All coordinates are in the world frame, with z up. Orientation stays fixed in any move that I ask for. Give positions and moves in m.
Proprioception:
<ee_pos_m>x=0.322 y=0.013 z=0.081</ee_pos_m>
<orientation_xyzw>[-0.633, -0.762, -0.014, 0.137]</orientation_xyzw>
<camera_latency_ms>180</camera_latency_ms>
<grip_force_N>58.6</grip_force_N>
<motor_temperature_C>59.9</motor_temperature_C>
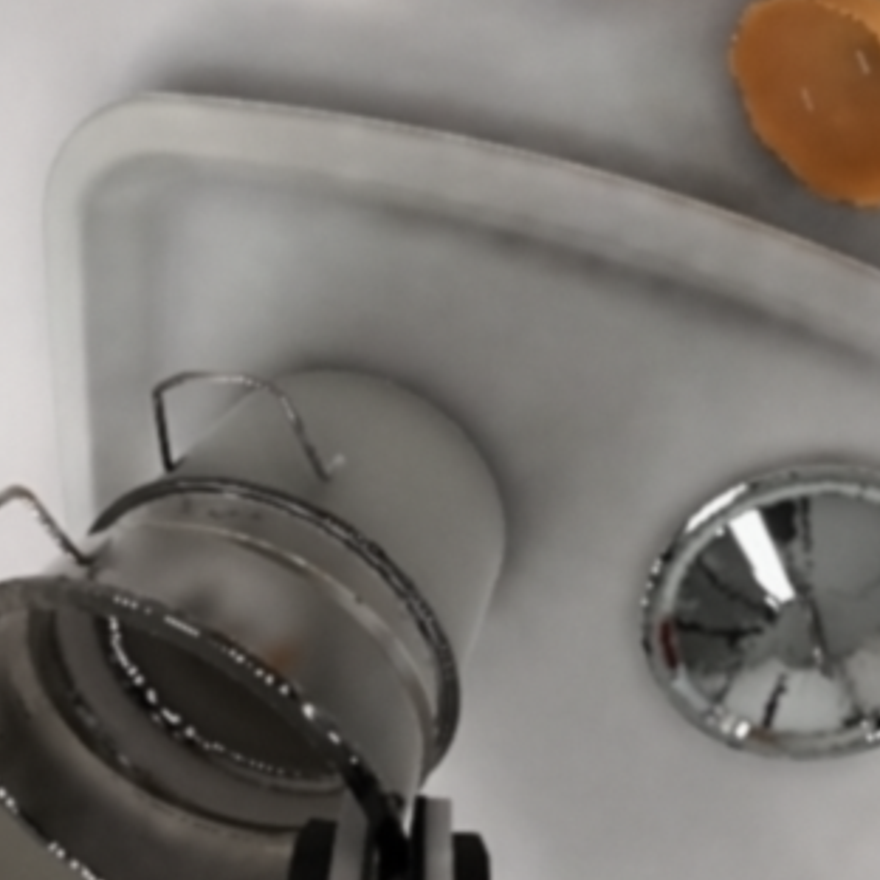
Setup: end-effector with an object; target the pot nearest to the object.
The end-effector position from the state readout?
x=0.322 y=0.013 z=0.081
